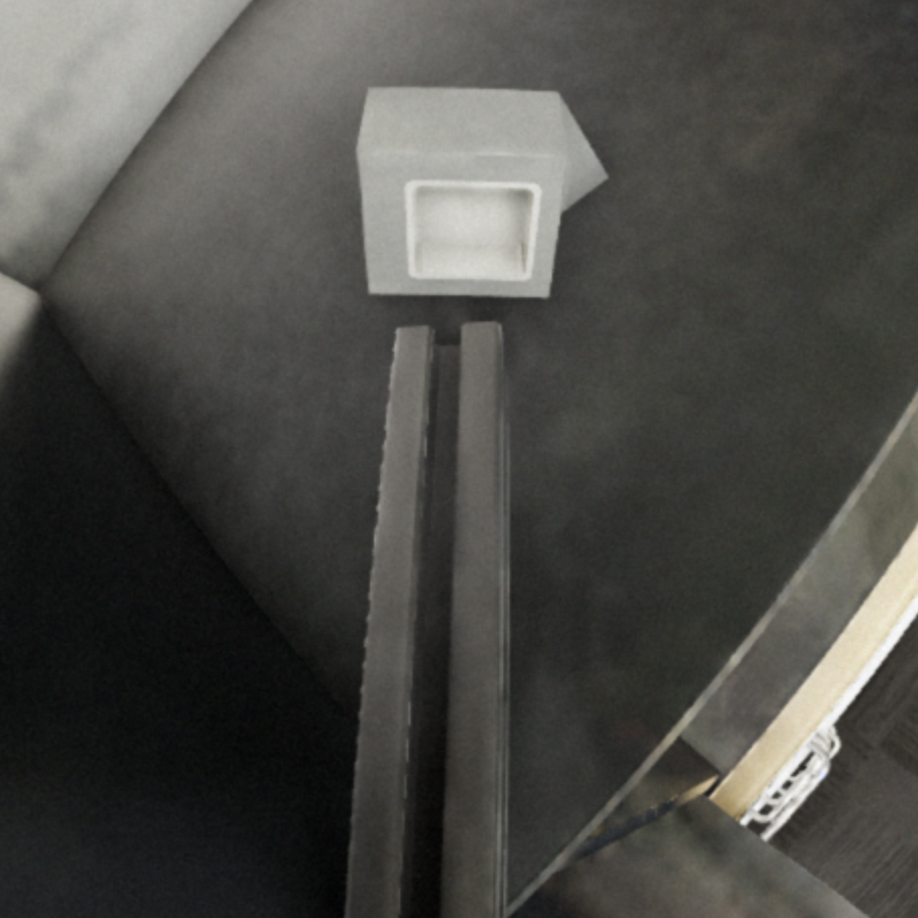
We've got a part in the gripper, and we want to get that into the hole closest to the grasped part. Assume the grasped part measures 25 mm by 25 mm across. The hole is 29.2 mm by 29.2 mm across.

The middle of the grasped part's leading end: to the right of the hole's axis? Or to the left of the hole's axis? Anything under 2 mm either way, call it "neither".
Left
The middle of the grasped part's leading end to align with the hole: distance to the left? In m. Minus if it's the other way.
-0.004
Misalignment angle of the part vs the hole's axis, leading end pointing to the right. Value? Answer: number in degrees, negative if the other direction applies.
+1
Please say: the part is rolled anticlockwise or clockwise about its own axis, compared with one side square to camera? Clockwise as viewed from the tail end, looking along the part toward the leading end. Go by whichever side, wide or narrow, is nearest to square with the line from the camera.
Anticlockwise
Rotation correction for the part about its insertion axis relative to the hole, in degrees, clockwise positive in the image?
+8
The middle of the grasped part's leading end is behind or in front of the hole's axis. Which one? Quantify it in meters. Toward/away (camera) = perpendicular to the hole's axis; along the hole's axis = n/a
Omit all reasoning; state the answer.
Behind, 0.017 m
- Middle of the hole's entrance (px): (471, 232)
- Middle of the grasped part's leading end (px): (453, 358)
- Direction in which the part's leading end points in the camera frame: [0.03, -0.82, 0.57]
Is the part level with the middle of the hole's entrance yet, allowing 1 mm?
No
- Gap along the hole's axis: 0.027 m
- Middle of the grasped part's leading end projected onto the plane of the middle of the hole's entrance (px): (455, 281)
